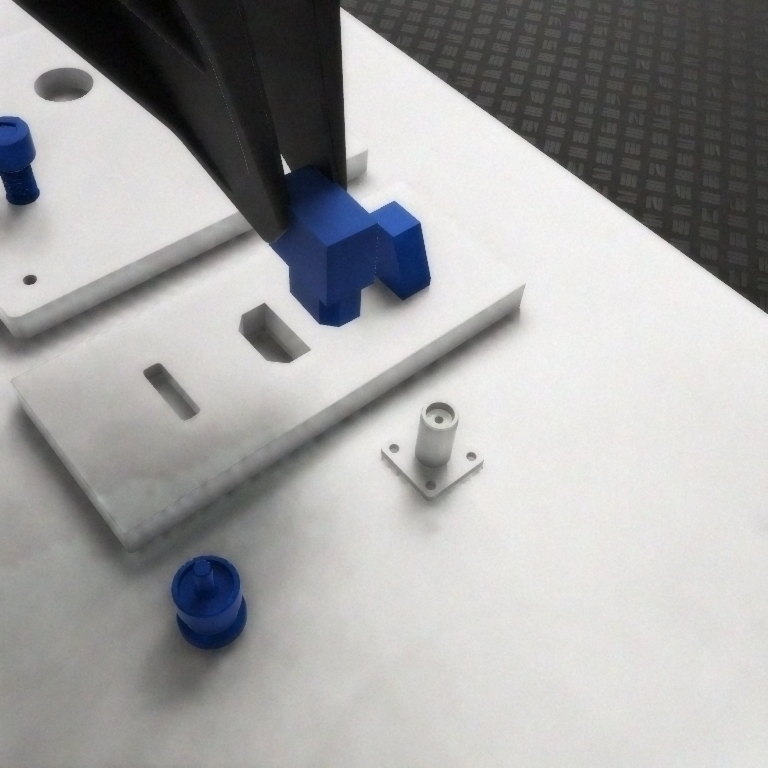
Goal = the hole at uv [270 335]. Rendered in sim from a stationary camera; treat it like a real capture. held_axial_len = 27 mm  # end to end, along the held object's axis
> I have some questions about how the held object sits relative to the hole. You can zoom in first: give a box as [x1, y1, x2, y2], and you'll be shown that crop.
[160, 160, 510, 510]
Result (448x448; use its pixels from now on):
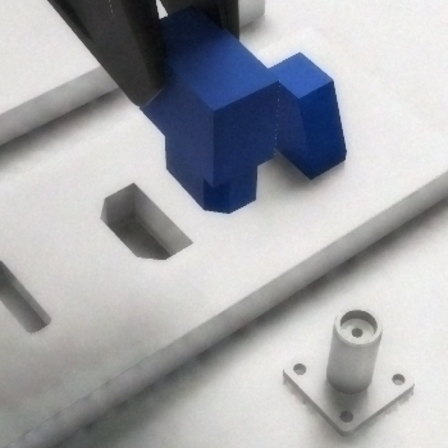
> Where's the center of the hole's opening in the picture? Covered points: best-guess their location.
(140, 224)
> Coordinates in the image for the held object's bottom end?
(205, 178)
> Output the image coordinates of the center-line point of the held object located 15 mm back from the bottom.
(205, 112)
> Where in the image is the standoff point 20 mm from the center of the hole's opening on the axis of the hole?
(136, 148)
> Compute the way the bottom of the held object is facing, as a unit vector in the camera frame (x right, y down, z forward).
[-0.06, 0.61, 0.79]
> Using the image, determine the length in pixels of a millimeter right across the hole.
5.5
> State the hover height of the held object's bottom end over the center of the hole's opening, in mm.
22.1 mm
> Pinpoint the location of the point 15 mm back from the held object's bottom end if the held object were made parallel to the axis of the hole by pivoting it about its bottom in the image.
(206, 112)
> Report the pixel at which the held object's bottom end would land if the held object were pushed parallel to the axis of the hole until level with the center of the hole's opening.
(205, 262)
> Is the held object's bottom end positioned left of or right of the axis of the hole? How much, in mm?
right, 11.5 mm
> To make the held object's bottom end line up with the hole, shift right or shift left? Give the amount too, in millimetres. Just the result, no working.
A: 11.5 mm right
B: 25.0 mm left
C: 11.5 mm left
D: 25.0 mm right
C
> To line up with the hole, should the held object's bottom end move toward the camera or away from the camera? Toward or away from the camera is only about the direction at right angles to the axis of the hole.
away
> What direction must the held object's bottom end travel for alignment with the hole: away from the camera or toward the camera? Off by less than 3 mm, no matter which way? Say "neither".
away
